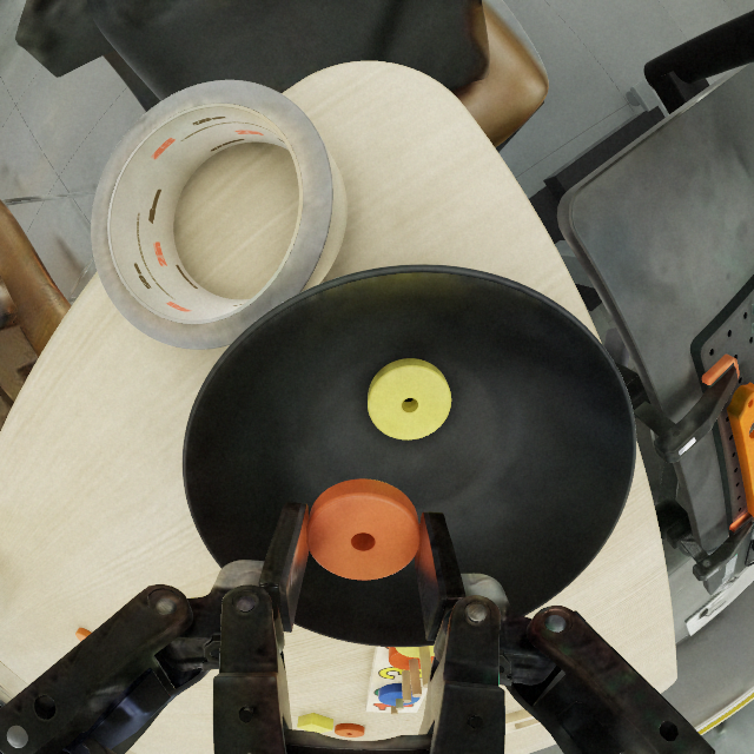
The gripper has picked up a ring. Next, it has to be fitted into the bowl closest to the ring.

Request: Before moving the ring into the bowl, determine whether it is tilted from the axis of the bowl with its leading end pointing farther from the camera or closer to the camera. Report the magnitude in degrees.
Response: 5° farther
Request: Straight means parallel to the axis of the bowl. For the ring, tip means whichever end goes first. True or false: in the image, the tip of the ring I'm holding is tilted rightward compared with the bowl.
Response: False
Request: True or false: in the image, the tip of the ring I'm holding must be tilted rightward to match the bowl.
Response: True
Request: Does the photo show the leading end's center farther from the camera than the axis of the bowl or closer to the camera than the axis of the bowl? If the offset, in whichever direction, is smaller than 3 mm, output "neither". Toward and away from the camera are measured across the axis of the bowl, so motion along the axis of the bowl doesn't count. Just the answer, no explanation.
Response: closer
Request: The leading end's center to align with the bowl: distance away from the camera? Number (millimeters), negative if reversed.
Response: 4
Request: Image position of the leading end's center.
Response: [363, 523]
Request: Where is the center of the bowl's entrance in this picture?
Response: [419, 524]
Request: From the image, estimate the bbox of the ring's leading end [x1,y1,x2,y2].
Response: [309, 477, 417, 562]
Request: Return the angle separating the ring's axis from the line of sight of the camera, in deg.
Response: 37
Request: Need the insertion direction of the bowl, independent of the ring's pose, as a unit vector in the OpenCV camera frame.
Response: [0.01, -0.33, 0.94]
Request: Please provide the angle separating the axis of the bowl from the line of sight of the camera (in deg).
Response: 42
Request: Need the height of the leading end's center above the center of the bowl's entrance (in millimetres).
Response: 2
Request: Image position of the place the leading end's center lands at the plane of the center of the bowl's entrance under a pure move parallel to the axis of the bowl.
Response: [363, 518]
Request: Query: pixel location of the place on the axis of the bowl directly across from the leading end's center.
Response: [419, 528]
